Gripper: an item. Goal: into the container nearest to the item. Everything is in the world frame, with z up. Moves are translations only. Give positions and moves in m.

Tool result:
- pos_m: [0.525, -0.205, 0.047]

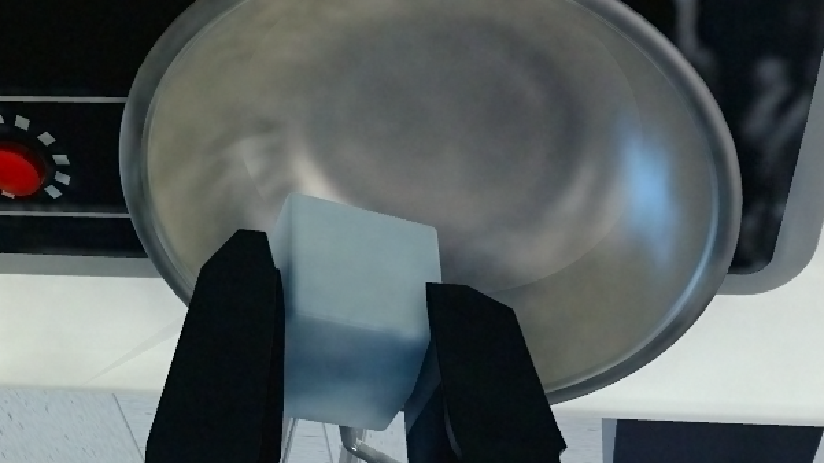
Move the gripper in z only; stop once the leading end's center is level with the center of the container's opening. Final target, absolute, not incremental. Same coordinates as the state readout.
[0.525, -0.205, 0.042]
